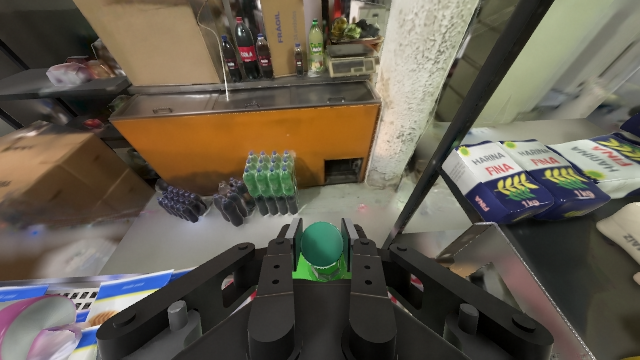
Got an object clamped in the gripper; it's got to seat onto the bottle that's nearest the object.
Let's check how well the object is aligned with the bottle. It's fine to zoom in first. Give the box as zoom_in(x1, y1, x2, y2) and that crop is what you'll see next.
zoom_in(280, 210, 380, 310)
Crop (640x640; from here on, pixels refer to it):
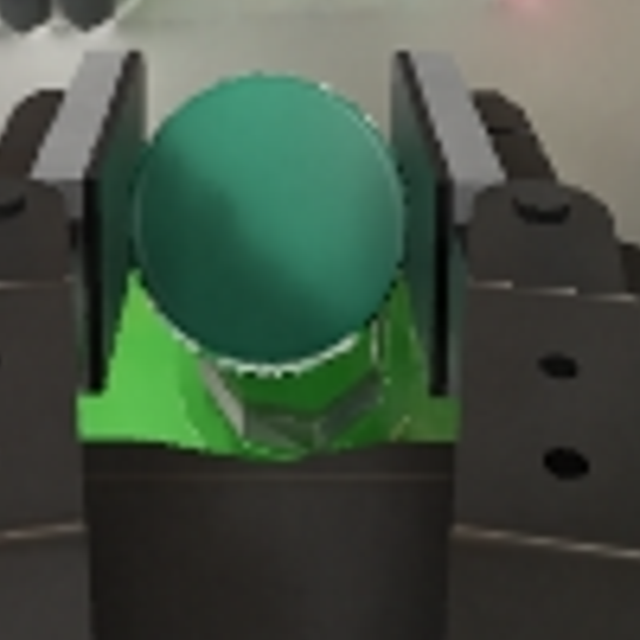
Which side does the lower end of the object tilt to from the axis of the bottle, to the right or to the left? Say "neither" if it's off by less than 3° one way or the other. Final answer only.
neither
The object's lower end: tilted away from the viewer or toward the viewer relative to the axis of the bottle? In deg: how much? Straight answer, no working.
Away, 17.3°
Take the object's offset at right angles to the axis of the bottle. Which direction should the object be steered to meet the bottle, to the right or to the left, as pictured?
It should be steered to the right.
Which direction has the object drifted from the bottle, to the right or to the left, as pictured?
It has drifted to the left.
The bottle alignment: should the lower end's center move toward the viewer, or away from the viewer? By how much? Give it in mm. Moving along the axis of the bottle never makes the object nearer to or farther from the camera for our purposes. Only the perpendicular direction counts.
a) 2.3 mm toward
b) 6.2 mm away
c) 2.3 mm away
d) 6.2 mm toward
a
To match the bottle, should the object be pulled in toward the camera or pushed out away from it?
Pulled in
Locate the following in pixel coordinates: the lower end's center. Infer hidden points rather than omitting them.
[267, 230]
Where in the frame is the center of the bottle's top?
[295, 319]
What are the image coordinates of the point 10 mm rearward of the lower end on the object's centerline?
[267, 219]
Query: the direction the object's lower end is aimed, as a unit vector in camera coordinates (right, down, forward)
[0.01, 0.43, 0.91]
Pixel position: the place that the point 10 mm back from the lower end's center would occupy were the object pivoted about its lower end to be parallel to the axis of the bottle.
[266, 192]
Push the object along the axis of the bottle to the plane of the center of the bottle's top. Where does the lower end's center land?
[270, 301]
